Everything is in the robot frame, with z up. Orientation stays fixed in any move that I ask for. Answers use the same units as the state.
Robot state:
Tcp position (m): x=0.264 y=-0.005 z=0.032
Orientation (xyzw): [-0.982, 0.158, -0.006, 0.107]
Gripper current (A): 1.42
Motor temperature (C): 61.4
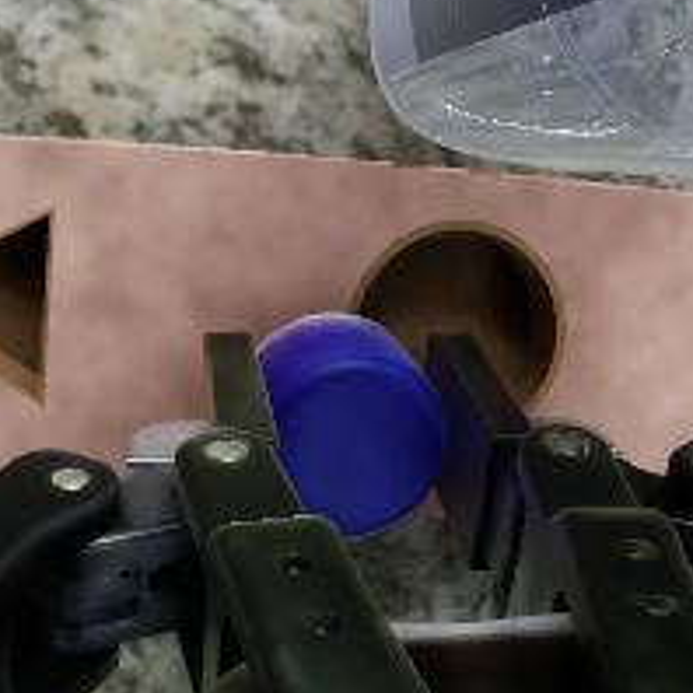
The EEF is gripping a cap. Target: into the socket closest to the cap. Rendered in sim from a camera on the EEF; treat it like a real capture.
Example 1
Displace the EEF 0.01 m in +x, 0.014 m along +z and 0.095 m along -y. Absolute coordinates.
x=0.274 y=-0.100 z=0.046
